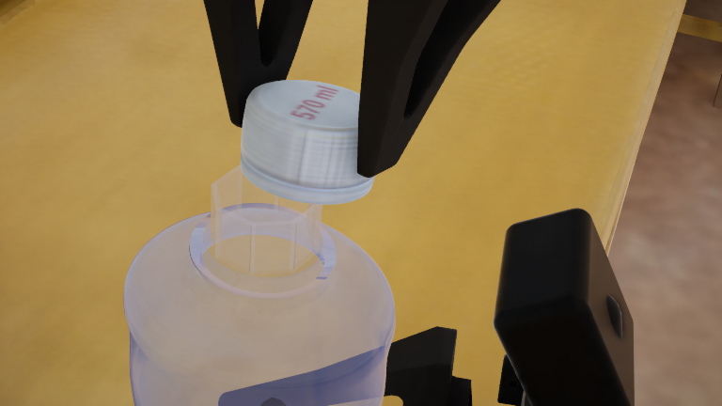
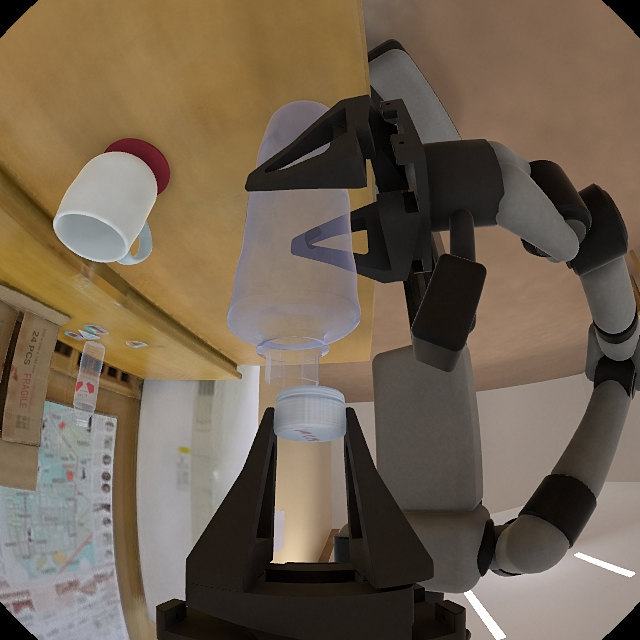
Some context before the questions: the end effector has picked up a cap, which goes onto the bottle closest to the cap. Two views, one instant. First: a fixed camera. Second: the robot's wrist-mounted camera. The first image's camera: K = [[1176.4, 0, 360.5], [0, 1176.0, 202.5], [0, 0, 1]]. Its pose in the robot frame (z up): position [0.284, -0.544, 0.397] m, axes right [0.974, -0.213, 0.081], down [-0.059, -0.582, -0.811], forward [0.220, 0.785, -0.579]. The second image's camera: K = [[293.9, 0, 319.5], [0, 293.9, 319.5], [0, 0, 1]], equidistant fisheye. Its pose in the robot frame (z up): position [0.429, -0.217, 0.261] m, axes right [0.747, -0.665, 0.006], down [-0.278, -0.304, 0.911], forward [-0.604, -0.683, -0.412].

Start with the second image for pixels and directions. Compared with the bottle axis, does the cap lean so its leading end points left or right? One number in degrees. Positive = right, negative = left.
1
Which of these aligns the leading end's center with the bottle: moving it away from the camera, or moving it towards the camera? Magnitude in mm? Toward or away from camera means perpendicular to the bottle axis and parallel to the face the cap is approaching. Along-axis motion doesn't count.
3.6 mm away
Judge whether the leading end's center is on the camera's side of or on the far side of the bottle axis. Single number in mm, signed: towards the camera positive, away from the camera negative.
3.6
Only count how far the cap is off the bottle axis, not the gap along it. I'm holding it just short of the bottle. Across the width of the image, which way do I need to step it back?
To the left.
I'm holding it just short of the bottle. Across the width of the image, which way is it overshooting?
To the right.
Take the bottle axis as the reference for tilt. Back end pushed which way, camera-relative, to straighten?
Away from the camera.
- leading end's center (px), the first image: (306, 174)
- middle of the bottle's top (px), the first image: (266, 193)
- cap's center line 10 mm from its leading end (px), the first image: (312, 136)
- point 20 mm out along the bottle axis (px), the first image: (269, 123)
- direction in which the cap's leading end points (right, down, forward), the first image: [-0.17, 0.89, 0.42]
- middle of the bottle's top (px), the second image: (292, 383)
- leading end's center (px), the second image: (310, 397)
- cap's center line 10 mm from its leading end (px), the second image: (310, 417)
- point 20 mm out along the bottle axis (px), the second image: (291, 424)
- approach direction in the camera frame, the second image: [-0.01, -0.91, 0.41]
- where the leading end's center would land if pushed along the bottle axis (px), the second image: (310, 382)
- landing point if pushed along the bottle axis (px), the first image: (304, 200)
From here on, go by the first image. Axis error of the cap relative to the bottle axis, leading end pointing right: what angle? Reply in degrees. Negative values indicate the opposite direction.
-6
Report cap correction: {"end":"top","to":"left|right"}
{"end":"top","to":"left"}
